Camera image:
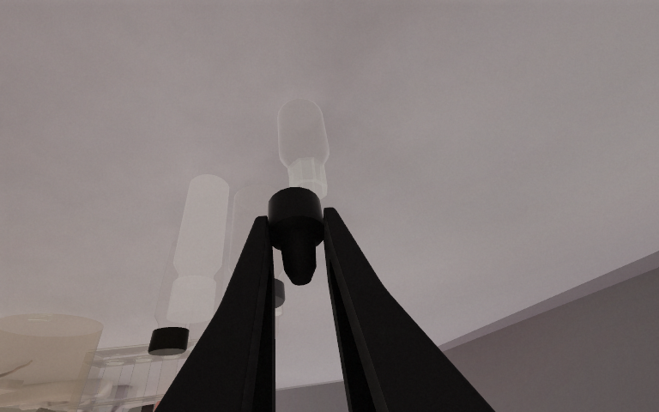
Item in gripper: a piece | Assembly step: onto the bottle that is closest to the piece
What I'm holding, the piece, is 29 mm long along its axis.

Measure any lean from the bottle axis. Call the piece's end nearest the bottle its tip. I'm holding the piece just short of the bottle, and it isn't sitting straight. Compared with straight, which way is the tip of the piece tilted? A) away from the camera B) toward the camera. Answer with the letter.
A
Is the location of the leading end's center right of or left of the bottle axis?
Left
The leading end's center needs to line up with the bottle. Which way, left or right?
Right
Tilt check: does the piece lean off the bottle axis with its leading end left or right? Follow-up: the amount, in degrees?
0°
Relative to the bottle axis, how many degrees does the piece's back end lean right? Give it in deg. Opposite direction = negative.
0
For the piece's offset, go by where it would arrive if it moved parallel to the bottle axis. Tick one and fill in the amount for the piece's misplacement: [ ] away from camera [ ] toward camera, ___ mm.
Away from camera, 2.0 mm
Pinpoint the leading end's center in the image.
(294, 206)
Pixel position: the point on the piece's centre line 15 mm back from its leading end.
(297, 240)
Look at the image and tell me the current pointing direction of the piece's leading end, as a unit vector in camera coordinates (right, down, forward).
[-0.14, -0.70, 0.70]
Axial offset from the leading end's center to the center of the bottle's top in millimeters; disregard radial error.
4.3 mm
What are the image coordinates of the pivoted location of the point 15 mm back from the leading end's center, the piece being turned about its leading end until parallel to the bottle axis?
(297, 244)
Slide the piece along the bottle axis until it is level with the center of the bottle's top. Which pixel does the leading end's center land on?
(293, 197)
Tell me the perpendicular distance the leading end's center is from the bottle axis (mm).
5.7
